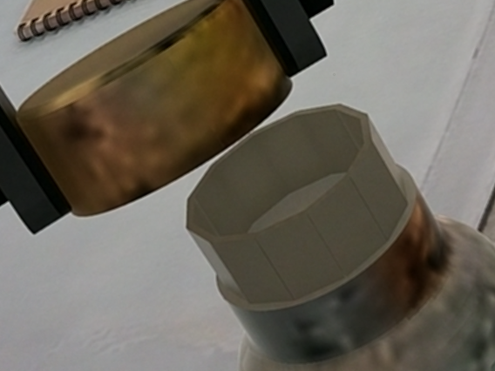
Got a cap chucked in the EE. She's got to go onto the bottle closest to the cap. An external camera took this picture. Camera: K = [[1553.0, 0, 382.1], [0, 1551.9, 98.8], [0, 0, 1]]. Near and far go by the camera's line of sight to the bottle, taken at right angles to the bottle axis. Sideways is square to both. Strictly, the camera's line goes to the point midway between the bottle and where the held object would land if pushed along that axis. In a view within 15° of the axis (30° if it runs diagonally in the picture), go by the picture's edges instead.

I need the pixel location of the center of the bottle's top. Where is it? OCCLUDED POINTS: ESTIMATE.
(277, 170)

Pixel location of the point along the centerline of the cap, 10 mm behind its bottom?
(151, 94)

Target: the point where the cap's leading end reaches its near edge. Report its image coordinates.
(195, 170)

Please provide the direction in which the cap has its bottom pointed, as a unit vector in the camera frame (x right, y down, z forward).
[0.48, 0.85, 0.22]

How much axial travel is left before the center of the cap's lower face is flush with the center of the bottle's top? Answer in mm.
12.4 mm

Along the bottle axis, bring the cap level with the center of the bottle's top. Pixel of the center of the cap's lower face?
(221, 205)

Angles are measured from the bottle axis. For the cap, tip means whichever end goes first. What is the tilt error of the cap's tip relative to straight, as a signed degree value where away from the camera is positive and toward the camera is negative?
-14°

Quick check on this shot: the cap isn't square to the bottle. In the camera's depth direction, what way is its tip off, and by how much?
Toward the camera, 14°
